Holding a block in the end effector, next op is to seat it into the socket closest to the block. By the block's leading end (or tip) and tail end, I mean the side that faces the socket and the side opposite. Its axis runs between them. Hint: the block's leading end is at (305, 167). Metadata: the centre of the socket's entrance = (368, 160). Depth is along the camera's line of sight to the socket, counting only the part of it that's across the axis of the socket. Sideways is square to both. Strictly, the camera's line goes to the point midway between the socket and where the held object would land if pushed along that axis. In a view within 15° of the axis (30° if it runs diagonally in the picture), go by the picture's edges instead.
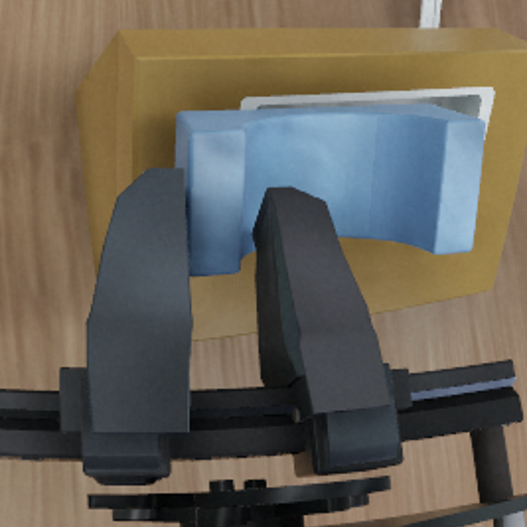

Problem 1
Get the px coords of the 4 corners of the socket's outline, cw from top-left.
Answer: (252, 105), (482, 94), (461, 204), (242, 230)
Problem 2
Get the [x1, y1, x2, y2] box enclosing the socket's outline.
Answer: [242, 94, 482, 230]
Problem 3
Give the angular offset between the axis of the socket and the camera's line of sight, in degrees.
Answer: 37
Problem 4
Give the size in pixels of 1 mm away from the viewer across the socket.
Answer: 3.0
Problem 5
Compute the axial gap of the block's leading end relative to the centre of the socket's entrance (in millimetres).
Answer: 12.5
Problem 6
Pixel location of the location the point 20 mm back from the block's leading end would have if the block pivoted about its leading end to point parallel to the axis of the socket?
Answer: (340, 206)
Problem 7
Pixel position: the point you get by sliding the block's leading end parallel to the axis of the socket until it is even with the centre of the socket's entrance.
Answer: (286, 147)
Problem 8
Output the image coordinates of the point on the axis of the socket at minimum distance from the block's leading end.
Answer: (390, 180)
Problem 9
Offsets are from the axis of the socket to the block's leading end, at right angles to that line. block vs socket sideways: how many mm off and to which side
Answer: 12.4 mm, left
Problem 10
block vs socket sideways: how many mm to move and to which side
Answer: 12.4 mm, right
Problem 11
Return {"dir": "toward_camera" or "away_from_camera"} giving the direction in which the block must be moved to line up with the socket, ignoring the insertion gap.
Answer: {"dir": "away_from_camera"}
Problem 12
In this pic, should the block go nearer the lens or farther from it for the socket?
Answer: Farther
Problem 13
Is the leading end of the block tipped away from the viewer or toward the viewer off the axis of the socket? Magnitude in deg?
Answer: 13° away
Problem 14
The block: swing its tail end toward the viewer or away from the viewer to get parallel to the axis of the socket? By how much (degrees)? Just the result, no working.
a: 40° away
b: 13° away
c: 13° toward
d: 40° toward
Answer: b
